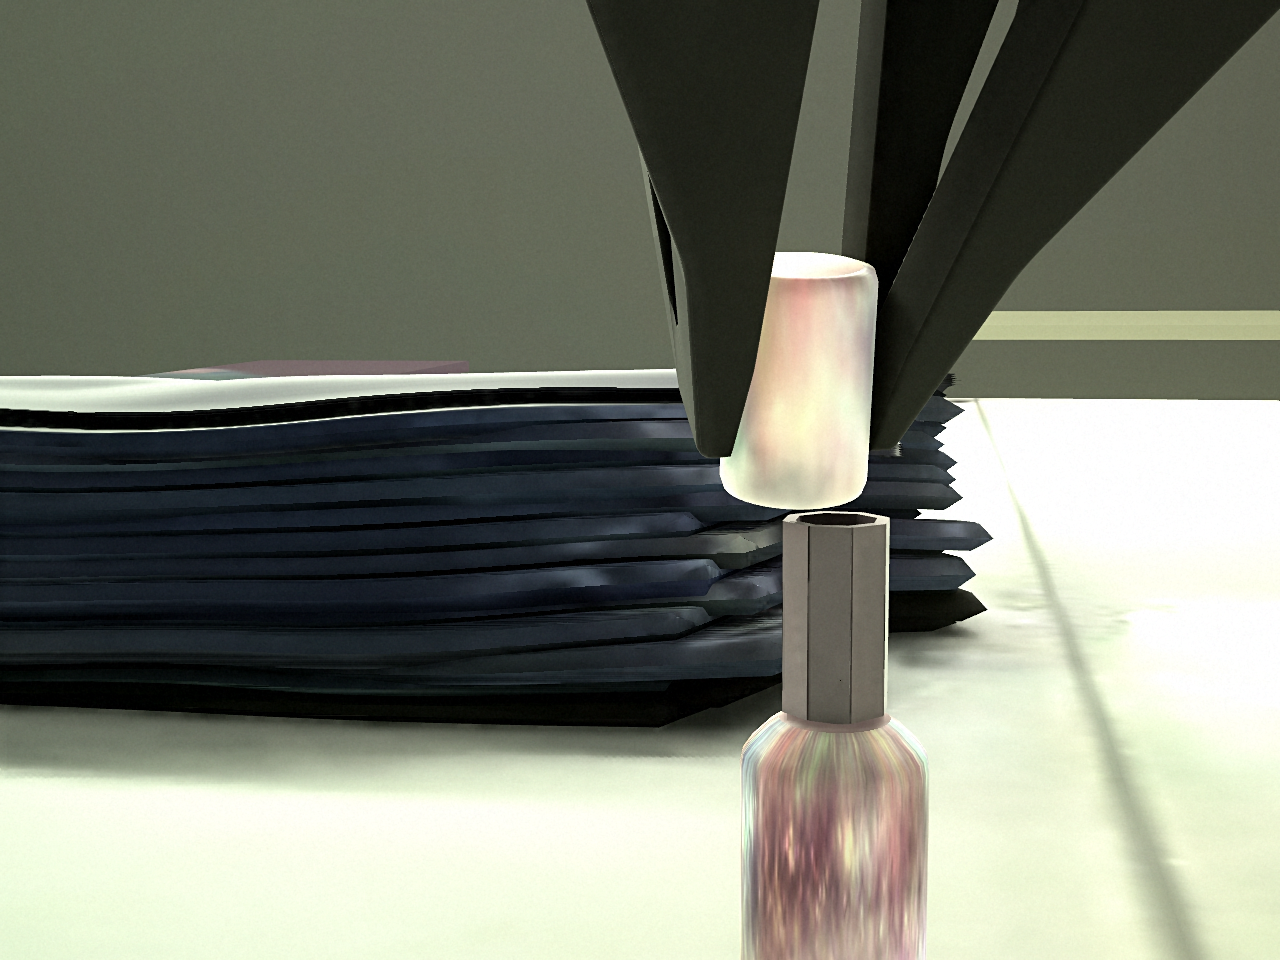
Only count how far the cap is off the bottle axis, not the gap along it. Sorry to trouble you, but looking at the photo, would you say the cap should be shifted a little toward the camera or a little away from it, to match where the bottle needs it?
away
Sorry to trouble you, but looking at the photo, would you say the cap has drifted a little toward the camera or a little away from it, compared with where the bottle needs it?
toward
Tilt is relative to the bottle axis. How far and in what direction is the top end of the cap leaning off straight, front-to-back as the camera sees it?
12.1° toward the camera
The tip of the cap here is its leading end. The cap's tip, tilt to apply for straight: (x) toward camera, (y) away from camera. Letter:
x
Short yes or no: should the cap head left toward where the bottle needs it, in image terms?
No
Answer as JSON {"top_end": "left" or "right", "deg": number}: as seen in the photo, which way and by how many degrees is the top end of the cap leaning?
{"top_end": "right", "deg": 2.1}
